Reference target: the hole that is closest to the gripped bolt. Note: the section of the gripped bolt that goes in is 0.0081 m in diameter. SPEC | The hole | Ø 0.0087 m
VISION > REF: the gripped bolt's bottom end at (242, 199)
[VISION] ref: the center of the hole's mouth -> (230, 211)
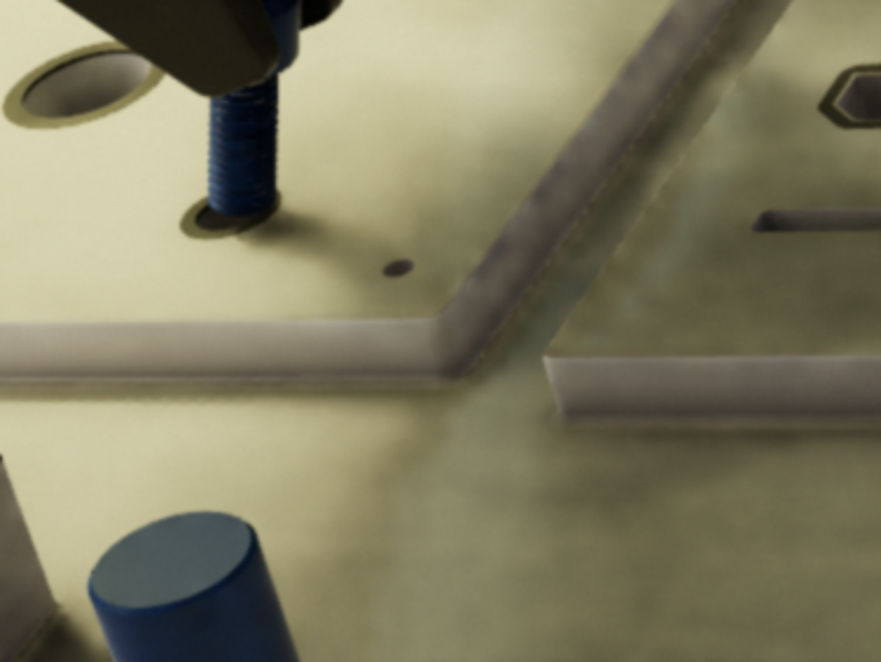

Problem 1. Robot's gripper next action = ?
Swing the gripped bolt's rear end 16.3° left and 8.2° to the far side, pivoting on its lower end. Move the gripped bolt 1.7 mm left and 3.8 mm to the far side. Then push it straight in.
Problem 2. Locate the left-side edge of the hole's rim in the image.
(195, 223)
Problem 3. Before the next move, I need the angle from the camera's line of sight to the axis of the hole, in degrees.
63.7
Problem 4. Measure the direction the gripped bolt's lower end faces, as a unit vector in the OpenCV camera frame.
[-0.03, 0.85, 0.53]
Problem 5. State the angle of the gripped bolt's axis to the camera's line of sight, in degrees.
57.1
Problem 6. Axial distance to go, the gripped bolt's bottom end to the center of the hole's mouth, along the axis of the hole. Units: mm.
2.8 mm
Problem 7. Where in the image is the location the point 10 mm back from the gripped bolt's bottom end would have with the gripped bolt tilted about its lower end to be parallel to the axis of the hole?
(217, 127)
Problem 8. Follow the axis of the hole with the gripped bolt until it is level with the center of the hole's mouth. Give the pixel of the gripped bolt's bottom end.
(248, 219)
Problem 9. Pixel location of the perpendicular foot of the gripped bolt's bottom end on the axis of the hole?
(223, 191)
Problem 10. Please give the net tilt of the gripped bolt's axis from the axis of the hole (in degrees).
18.2
